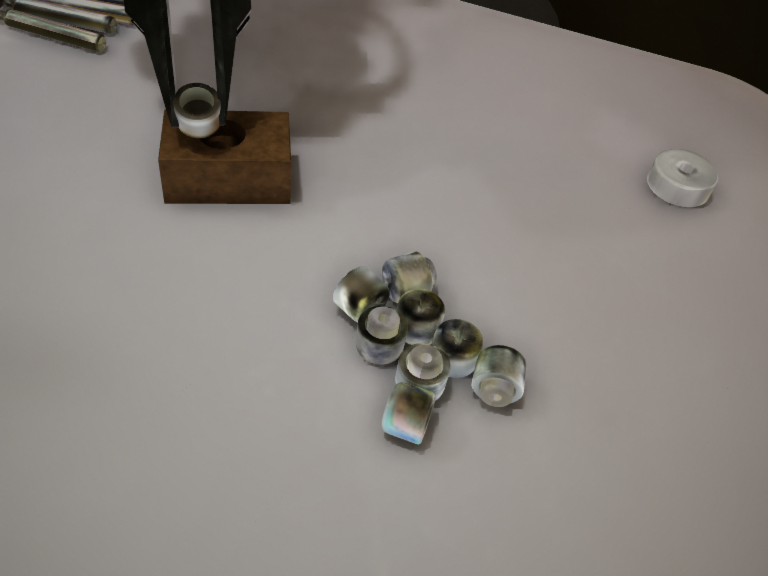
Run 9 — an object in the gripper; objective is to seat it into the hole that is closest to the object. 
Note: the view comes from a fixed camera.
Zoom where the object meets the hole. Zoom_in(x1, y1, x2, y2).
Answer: zoom_in(120, 50, 280, 210)
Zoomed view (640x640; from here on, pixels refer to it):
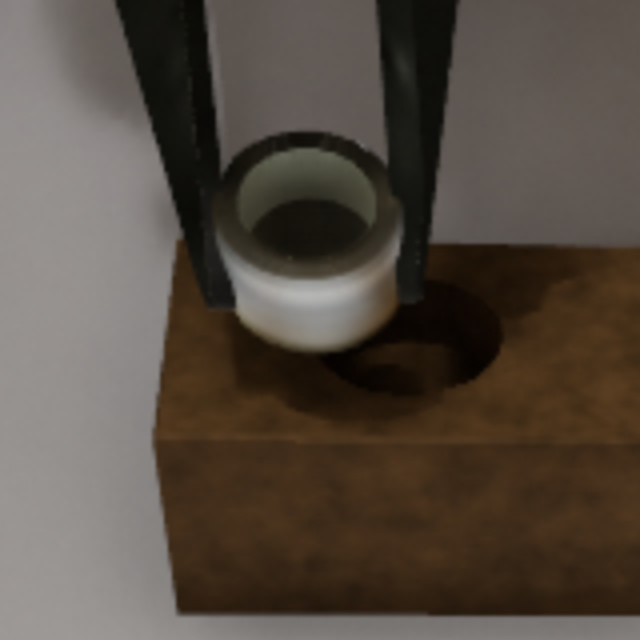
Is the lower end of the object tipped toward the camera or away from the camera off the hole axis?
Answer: Away
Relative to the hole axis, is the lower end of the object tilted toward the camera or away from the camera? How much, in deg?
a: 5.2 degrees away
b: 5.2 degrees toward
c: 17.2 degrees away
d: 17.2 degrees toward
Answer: c
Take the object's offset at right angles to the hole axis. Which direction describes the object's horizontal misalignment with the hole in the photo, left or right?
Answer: Left
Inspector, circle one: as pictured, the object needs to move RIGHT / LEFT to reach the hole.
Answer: Right
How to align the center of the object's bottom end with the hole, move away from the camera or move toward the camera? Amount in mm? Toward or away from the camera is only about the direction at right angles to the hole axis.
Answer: 1.7 mm away
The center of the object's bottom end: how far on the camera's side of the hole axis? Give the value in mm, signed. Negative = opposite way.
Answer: +1.7
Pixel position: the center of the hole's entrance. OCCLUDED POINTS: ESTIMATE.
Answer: [407, 335]
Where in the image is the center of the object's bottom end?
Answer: [316, 290]
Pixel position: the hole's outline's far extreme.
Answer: [402, 277]
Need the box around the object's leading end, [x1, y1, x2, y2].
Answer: [228, 219, 405, 362]
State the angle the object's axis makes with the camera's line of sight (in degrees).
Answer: 35.7
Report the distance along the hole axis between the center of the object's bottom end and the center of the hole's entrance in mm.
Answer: 6.2 mm
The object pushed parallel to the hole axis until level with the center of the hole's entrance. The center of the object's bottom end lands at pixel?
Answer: [322, 350]
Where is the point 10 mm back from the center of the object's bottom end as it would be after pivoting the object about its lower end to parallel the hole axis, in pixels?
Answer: [308, 189]
